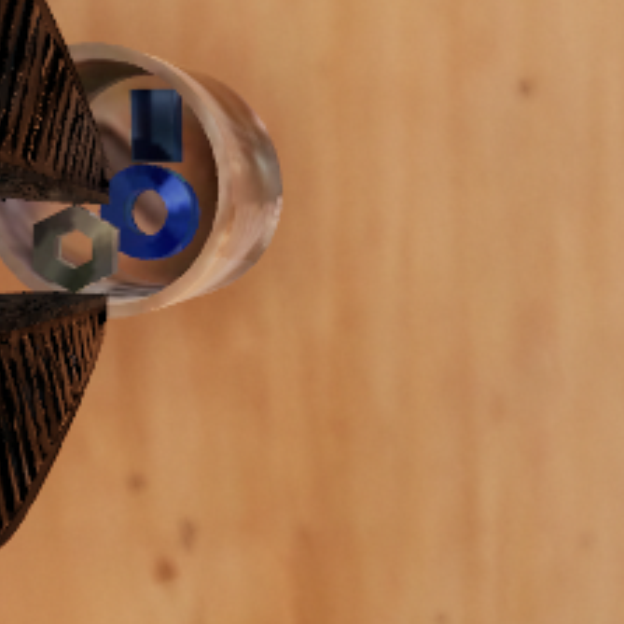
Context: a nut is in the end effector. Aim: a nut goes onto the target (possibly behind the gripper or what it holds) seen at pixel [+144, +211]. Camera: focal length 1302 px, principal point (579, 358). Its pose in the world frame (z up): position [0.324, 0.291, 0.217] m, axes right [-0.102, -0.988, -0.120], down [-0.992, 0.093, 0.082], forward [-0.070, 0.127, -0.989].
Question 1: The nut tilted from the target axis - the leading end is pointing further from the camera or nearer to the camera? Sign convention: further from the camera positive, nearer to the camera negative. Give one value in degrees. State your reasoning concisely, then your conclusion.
If it were straight, the nut would be seen about 28° from end-on
It's seen about 10° from end-on
Its tail end leans 28 - 10 = 18° nearer to the camera, so its leading end points further from the camera
Final answer: +18

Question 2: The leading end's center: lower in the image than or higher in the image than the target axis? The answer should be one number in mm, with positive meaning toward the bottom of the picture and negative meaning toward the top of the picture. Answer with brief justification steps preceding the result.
Leading end at (79, 248), target at (144, 211)
Gap along the axis ≈ 23.0 mm
Pushed straight on, it lands at (148, 248)
Its miss has a component of 36.7 px toward the bottom of the picture
Scale that way ≈ 5.99 px/mm
Offset = 36.7 / 5.99 = 6.1 mm
Final answer: +6.1

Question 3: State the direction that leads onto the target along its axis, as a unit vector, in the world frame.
[0.00, 0.00, -1.00]

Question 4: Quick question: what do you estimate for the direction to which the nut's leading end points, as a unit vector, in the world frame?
[0.03, 0.30, -0.95]

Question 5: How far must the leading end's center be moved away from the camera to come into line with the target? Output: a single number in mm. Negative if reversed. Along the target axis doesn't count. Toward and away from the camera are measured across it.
+0.7

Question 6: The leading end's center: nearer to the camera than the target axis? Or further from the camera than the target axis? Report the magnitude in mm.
Nearer, 0.7 mm
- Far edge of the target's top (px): (98, 210)
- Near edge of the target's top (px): (190, 213)
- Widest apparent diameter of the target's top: 96 px
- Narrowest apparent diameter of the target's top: 89 px
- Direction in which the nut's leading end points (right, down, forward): [-0.19, -0.08, 0.98]
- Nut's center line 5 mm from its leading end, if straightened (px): (62, 248)
